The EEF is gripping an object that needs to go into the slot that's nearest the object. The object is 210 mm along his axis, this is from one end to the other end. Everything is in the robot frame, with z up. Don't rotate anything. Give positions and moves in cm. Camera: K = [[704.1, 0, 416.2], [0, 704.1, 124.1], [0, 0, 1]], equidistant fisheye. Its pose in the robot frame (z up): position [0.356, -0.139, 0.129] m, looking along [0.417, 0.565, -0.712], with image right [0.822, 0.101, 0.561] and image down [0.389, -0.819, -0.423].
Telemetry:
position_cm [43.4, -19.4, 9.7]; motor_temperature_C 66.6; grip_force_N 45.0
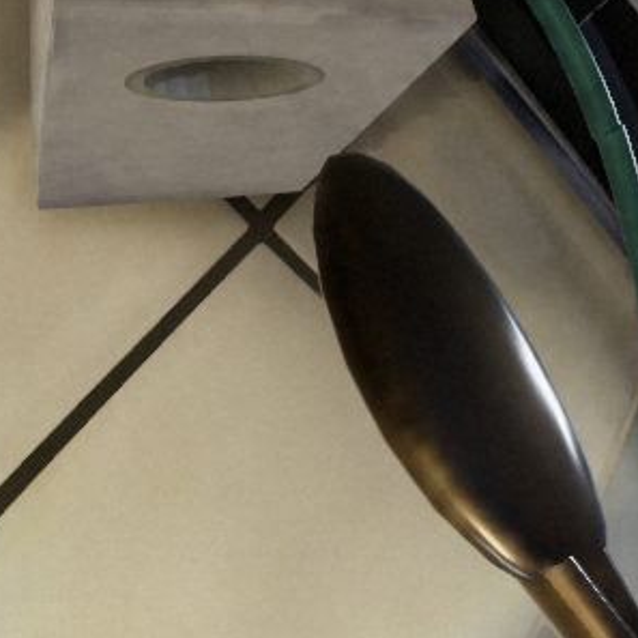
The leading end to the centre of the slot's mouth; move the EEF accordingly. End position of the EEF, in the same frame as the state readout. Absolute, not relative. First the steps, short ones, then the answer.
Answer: Now at [43.4, -19.4, 9.7]
Move by [-1.6, 0.6, -0.5]
x: 43.4 - 1.6 = 41.8
y: -19.4 + 0.6 = -18.8
z: 9.7 - 0.5 = 9.2
=> [41.8, -18.8, 9.2]
